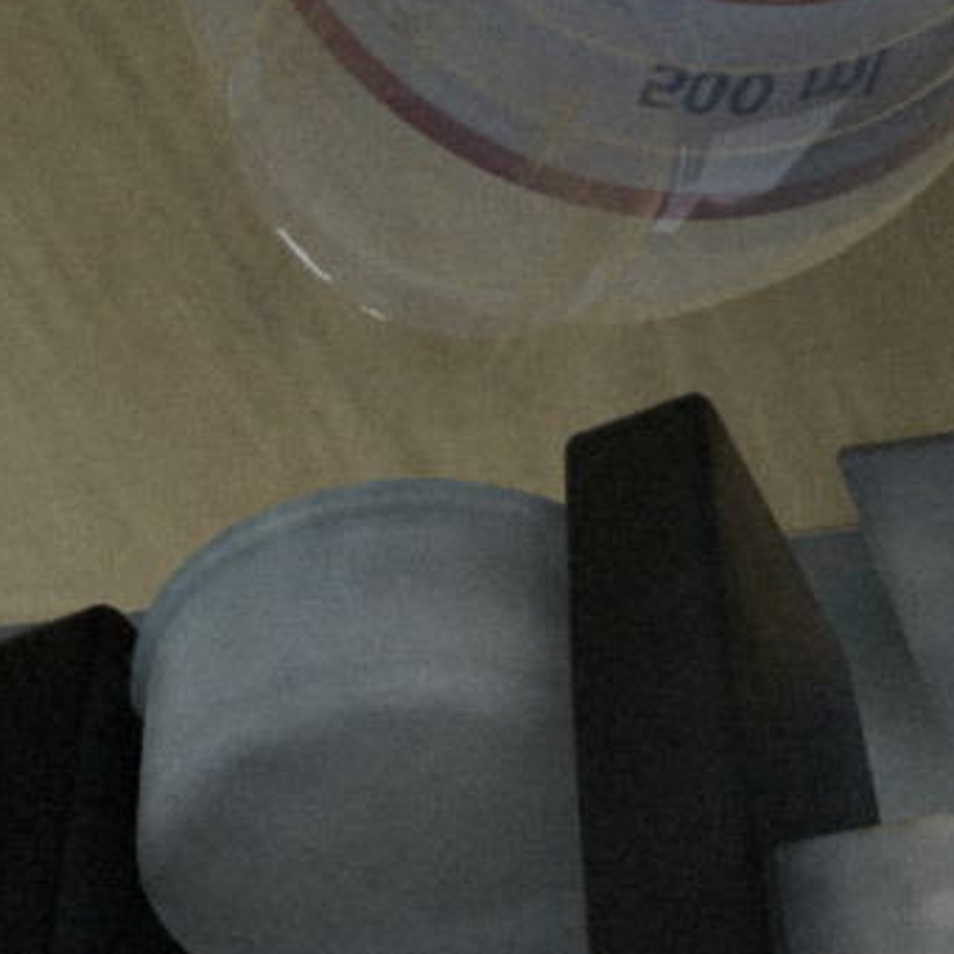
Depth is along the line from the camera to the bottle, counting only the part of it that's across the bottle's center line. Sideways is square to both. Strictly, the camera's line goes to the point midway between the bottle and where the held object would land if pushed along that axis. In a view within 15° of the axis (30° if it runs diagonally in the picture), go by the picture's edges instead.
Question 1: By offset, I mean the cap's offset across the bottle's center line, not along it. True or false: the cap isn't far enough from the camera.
False
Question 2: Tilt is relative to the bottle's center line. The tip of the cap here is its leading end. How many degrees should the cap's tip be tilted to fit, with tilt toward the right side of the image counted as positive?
18°
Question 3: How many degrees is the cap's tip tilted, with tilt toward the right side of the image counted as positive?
-18°
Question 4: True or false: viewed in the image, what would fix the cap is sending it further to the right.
False
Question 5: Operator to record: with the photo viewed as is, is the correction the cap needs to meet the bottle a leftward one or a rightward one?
Leftward
